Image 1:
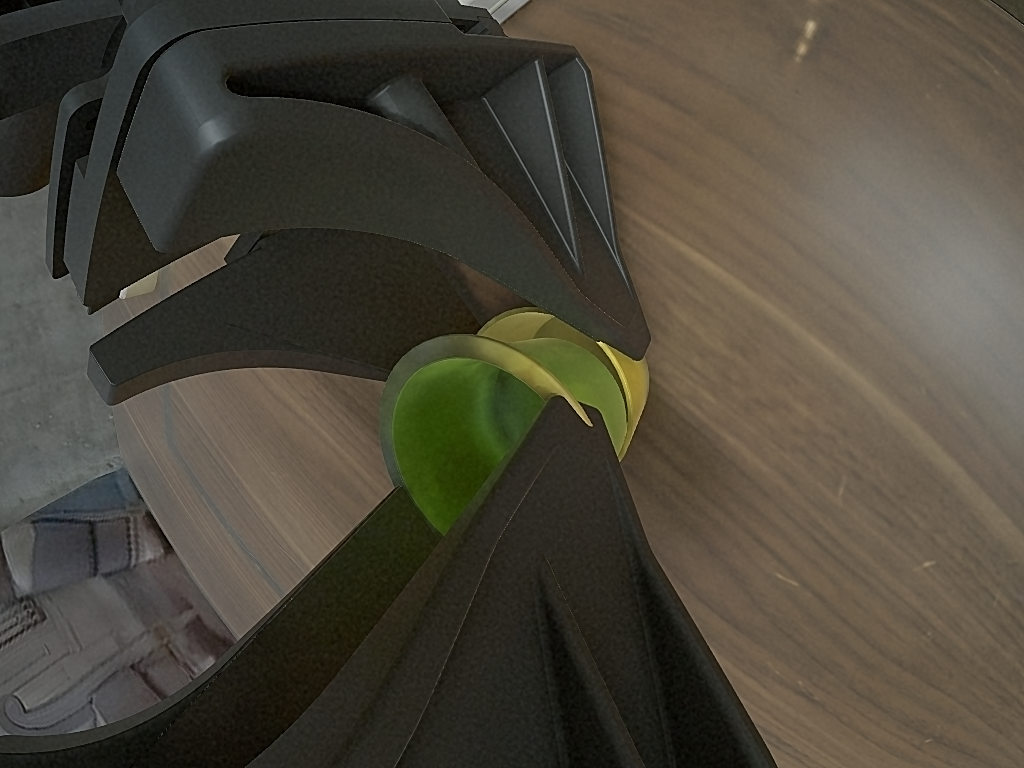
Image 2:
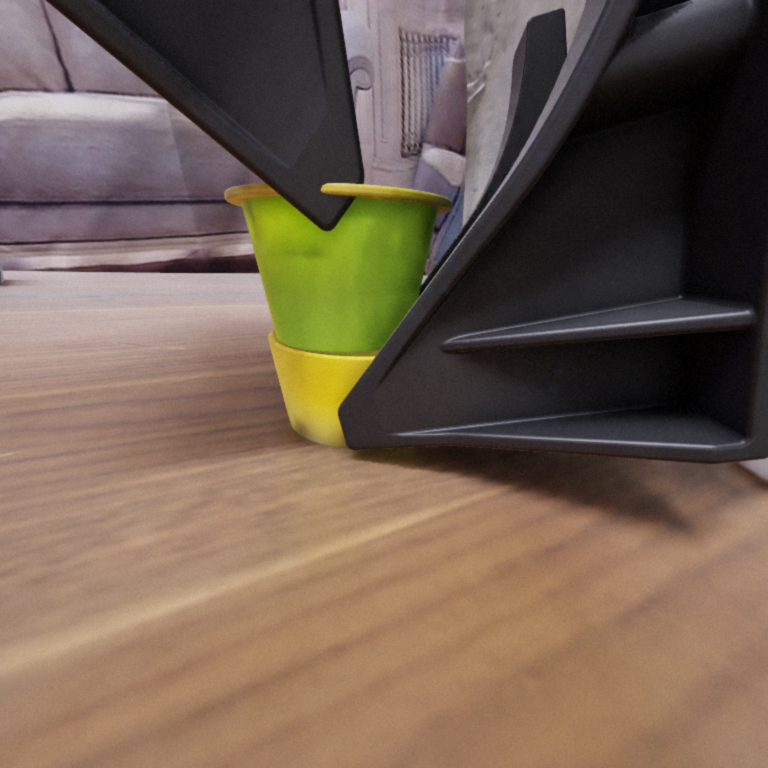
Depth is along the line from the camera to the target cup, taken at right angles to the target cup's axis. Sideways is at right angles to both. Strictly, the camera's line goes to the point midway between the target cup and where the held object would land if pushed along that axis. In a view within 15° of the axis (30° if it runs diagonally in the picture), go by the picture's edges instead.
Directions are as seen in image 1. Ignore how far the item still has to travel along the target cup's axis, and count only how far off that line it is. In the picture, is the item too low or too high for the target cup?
It's too low in the picture.

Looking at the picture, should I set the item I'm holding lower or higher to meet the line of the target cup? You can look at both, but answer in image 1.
higher

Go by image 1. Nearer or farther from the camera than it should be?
nearer
